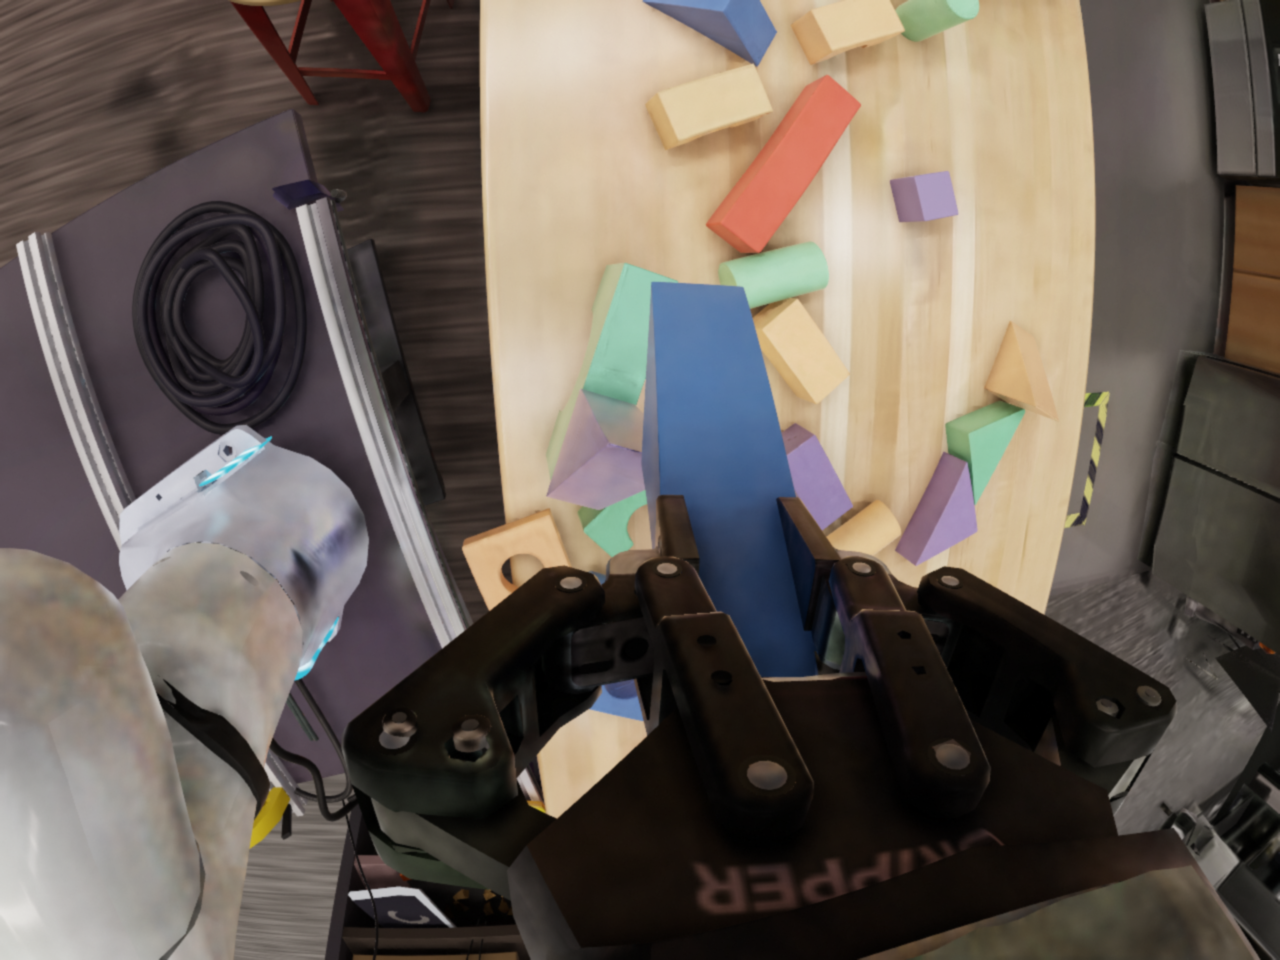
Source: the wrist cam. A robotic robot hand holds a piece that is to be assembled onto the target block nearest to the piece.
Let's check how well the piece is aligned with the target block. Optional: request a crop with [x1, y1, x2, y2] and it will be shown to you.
[490, 80, 1190, 780]
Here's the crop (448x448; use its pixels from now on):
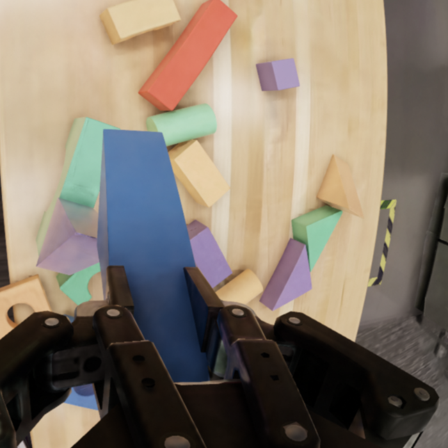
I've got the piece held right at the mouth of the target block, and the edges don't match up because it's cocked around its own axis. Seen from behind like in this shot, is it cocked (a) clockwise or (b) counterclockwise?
b
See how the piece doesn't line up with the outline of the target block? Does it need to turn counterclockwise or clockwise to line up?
clockwise
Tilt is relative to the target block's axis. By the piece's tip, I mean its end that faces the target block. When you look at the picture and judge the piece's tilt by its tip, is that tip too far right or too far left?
The tip is too far right.
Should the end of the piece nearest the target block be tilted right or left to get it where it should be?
left
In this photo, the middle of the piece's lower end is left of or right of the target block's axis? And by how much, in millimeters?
left, 4.4 mm
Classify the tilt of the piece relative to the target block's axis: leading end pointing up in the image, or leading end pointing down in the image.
up
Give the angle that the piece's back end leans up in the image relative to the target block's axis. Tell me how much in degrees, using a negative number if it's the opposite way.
-2.8
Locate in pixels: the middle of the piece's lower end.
(128, 190)
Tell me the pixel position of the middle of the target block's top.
(90, 163)
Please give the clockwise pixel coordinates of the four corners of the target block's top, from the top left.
(86, 116), (121, 128), (94, 208), (59, 198)
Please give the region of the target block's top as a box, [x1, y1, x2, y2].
[59, 116, 121, 208]
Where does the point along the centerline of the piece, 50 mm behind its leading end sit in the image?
(140, 210)
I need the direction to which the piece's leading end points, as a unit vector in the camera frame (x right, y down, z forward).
[-0.04, -0.36, 0.93]
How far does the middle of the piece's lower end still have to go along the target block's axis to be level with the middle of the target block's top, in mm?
Hard to tell when looking along the axis: probably 144 to 186 mm. A side view would settle it.
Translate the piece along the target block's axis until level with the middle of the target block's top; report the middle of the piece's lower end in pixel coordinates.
(85, 165)
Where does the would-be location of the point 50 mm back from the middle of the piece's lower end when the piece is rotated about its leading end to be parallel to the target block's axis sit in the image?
(155, 205)
